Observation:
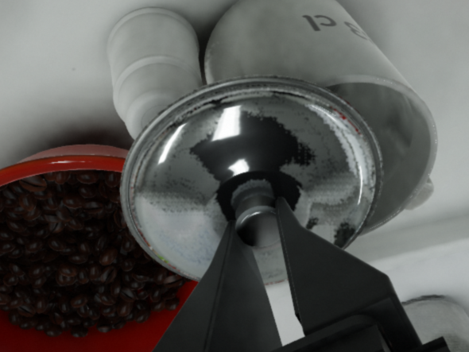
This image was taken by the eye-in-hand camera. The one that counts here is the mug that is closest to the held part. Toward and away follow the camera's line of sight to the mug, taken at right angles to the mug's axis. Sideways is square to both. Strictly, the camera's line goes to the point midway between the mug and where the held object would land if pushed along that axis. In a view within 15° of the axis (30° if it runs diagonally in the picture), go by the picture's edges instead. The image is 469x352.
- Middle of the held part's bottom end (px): [253, 191]
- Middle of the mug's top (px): [340, 169]
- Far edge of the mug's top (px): [365, 236]
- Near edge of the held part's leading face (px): [200, 85]
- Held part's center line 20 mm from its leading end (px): [261, 228]
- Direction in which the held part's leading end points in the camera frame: [-0.11, -0.53, 0.84]
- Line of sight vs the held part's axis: 38.8 degrees
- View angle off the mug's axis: 41.7 degrees
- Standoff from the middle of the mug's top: 8 mm
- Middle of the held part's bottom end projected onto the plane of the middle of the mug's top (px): [249, 178]
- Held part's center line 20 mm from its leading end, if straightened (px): [265, 228]
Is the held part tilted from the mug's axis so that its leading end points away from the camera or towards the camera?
Away
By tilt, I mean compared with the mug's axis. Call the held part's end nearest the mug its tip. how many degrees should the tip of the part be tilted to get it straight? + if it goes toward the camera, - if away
+2.3°
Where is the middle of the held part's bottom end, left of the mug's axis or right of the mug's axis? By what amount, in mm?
Left, 33 mm
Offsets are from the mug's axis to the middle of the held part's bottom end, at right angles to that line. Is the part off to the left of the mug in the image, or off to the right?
It's off to the left.
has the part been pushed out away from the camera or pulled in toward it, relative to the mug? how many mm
pulled in toward the camera, 14 mm
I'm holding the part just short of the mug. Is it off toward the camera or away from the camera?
It's off toward the camera.
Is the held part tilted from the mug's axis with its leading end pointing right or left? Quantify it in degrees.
Right, 4.2 degrees
